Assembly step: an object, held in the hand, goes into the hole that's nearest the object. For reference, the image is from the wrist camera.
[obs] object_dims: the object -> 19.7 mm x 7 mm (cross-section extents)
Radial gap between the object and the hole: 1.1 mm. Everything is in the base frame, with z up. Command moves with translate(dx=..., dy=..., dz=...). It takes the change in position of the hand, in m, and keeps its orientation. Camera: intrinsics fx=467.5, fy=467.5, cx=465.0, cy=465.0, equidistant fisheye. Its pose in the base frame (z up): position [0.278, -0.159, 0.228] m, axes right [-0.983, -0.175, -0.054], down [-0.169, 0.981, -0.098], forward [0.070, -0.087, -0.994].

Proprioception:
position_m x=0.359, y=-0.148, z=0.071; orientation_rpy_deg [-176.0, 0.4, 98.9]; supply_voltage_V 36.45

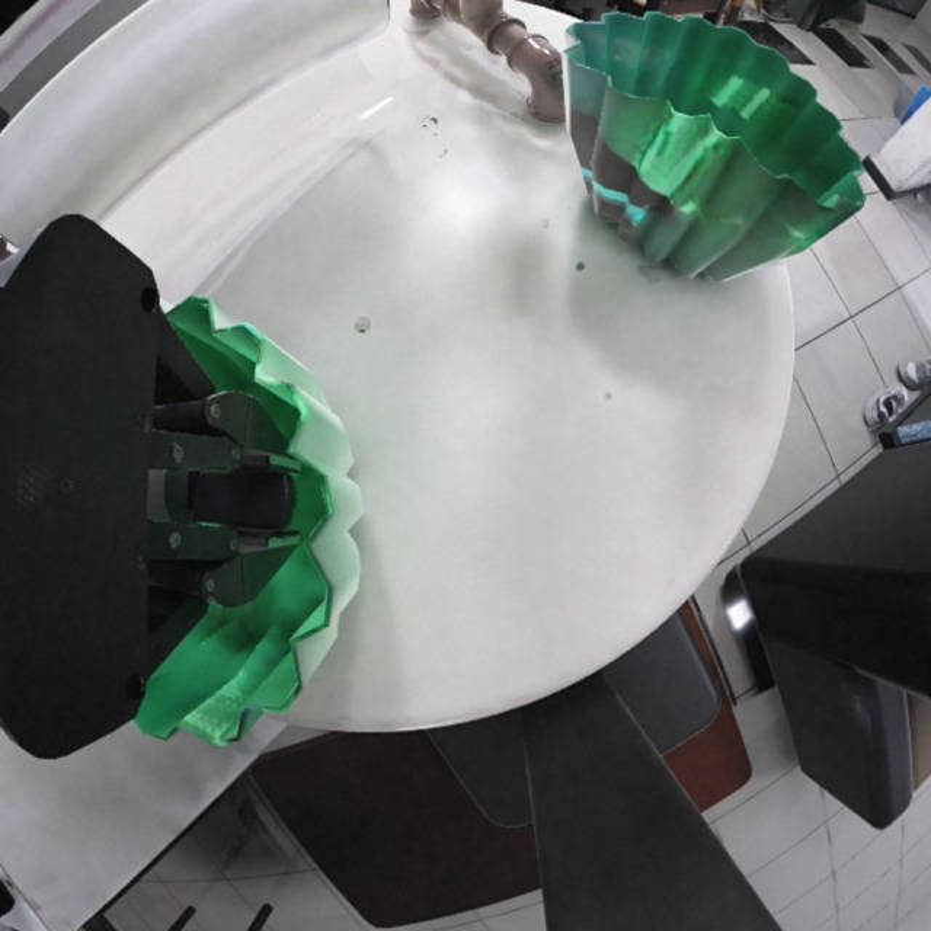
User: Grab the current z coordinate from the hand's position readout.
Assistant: 0.071
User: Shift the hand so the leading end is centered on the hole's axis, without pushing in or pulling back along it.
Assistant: translate(dx=0.001, dy=-0.004, dz=0.001)
